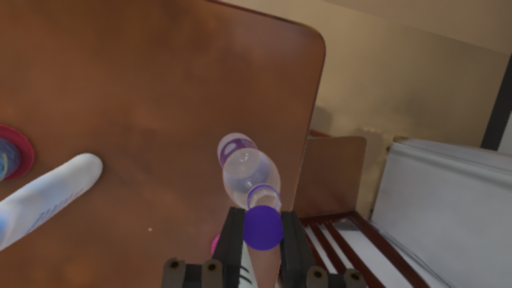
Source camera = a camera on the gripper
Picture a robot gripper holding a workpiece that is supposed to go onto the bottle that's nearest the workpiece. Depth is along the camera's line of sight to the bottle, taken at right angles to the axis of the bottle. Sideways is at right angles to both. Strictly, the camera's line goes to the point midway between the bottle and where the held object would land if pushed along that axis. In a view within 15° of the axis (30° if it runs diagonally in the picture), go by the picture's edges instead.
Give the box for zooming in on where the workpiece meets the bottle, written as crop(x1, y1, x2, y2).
crop(210, 150, 310, 250)
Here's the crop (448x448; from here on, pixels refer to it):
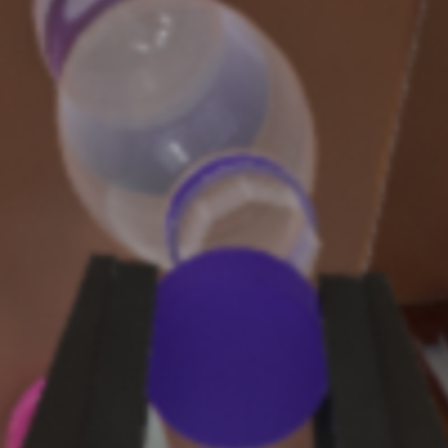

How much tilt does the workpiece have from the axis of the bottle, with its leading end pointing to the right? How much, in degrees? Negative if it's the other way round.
12

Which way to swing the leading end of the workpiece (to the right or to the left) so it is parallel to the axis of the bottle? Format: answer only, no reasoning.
left
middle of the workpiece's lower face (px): (234, 331)
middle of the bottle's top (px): (255, 256)
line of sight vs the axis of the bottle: 31 degrees
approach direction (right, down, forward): [-0.21, -0.21, 0.96]
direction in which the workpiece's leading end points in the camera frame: [0.02, -0.21, 0.98]
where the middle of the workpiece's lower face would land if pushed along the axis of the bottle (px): (208, 272)
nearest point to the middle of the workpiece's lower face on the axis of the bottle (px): (286, 312)
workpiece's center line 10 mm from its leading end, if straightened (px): (248, 363)
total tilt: 13 degrees
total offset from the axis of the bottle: 9.8 mm
